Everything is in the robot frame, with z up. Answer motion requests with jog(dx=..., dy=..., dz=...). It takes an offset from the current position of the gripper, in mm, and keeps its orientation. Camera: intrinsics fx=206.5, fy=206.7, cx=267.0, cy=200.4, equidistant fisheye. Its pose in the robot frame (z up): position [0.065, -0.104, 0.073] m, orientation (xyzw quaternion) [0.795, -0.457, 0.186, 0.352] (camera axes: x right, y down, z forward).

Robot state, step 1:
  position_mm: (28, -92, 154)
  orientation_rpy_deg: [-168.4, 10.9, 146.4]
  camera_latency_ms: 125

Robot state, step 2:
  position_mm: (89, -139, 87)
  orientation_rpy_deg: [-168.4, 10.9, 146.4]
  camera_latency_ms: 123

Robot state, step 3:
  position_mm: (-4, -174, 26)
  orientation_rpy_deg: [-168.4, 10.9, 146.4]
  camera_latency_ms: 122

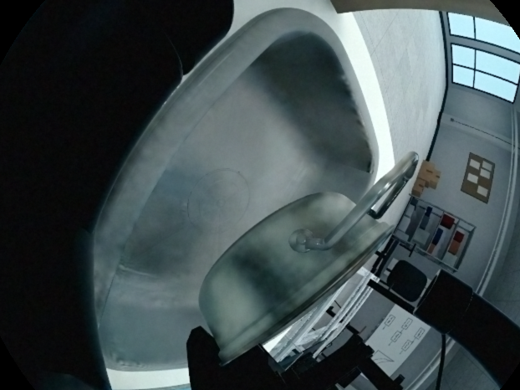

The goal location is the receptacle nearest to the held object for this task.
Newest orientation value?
[-168.4, 10.9, 146.4]

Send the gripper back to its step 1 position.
jog(dx=32, dy=82, dz=128)

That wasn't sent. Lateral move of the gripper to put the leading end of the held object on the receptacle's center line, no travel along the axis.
jog(dx=-4, dy=-14, dz=0)

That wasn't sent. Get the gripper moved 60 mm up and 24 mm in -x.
jog(dx=-24, dy=0, dz=60)
